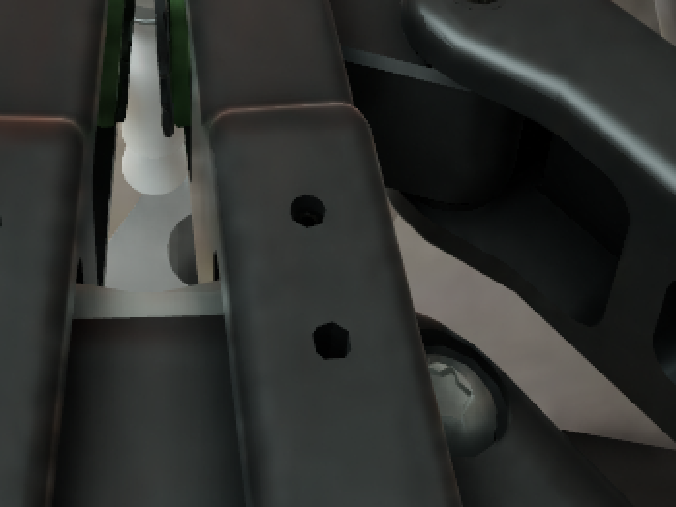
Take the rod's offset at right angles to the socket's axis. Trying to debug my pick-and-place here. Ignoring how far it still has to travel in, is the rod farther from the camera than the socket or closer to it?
Farther

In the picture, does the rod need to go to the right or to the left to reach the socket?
It needs to go to the right.
